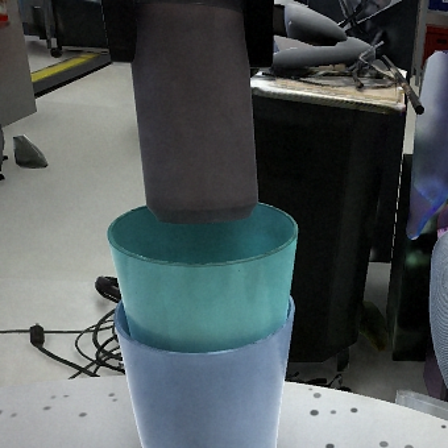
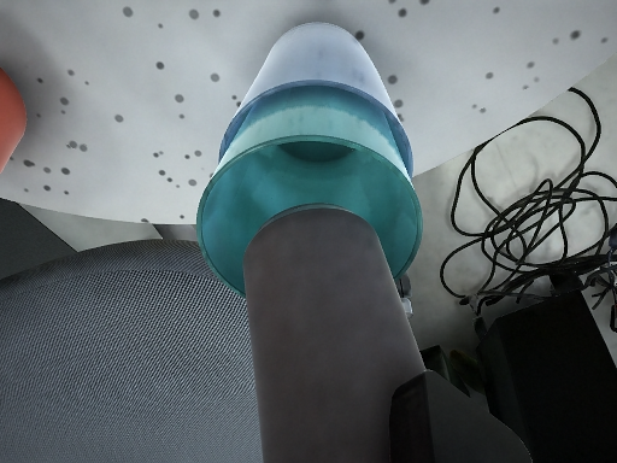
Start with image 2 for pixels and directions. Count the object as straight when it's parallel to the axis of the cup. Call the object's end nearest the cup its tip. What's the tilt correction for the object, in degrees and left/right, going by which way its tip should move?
11.6° right

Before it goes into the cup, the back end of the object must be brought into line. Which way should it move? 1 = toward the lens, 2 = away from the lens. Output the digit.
1

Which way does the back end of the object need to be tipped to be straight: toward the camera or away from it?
The back end needs to be tipped toward the camera.
